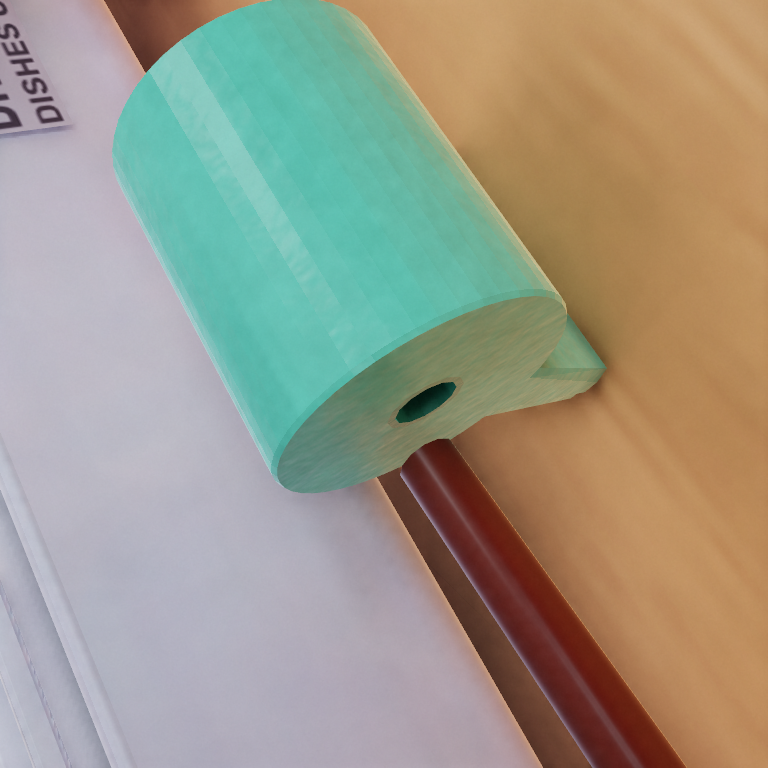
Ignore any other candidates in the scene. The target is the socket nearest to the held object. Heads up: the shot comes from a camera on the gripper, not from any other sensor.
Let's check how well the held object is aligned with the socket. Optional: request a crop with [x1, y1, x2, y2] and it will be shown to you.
[330, 310, 730, 710]
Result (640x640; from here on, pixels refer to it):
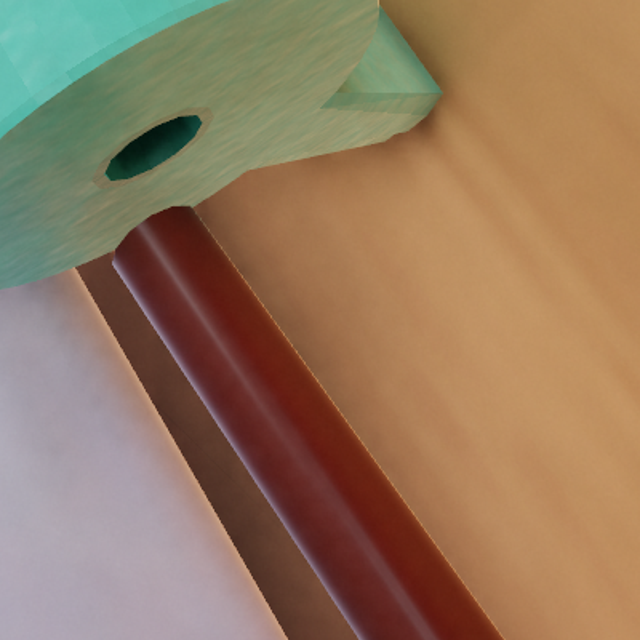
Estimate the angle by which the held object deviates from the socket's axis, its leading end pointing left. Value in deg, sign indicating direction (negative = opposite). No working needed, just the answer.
3
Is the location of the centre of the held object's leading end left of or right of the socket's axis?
Left
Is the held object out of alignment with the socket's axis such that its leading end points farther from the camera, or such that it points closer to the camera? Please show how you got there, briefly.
If it were straight, the held object would be seen about 75° from end-on
It's seen about 64° from end-on
Its back end leans 75 - 64 = 11° closer to the camera, so its leading end points farther from the camera
Final answer: Farther
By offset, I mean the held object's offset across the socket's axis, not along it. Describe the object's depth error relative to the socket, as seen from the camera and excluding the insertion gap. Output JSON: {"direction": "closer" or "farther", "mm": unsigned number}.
{"direction": "farther", "mm": 1.6}
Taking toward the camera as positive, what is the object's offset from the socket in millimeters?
-1.6 mm
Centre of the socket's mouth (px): (153, 148)
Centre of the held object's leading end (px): (154, 238)
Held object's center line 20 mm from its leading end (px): (329, 491)
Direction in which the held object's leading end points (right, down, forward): [-0.49, -0.70, 0.52]
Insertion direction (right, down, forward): [-0.48, -0.80, 0.35]
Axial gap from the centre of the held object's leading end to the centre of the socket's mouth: 4.8 mm
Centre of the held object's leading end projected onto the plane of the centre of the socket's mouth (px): (118, 178)
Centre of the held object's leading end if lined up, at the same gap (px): (190, 208)
